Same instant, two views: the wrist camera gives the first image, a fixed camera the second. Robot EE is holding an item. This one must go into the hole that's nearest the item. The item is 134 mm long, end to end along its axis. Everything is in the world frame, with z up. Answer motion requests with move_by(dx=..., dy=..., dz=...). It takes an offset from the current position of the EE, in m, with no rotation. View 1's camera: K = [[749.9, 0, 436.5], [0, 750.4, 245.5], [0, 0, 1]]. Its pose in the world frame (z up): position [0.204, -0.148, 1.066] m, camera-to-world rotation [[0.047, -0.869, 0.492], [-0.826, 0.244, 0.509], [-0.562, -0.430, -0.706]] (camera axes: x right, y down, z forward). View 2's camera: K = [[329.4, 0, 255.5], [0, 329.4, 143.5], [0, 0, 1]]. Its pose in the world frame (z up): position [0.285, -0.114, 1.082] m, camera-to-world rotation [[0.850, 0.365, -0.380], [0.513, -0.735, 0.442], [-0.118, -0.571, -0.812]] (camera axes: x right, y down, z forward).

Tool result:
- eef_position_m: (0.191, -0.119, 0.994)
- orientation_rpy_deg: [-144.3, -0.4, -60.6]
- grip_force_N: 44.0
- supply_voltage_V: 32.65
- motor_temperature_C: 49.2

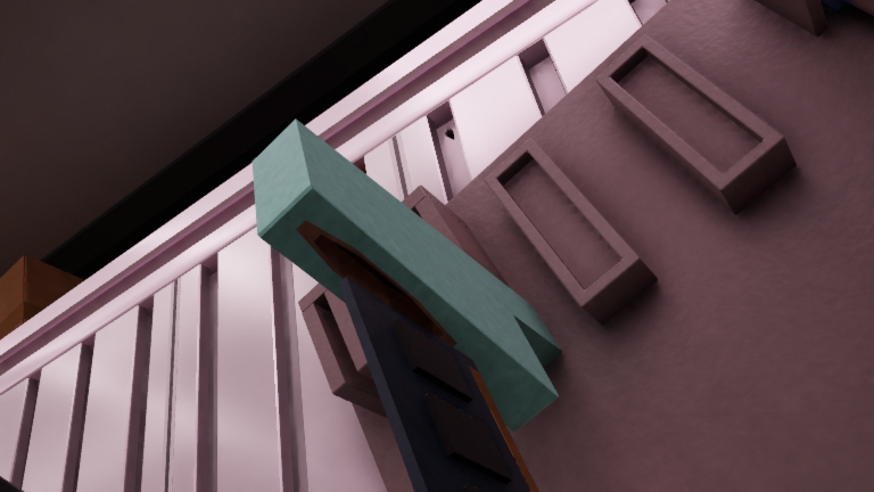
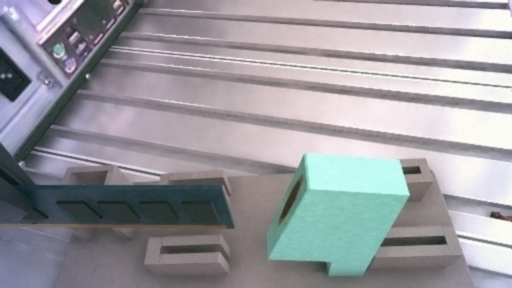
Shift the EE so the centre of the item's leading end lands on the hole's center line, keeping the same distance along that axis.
move_by(dx=-0.004, dy=0.004, dz=-0.005)

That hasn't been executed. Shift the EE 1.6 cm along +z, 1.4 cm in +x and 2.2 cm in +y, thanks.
move_by(dx=0.014, dy=0.022, dz=0.016)
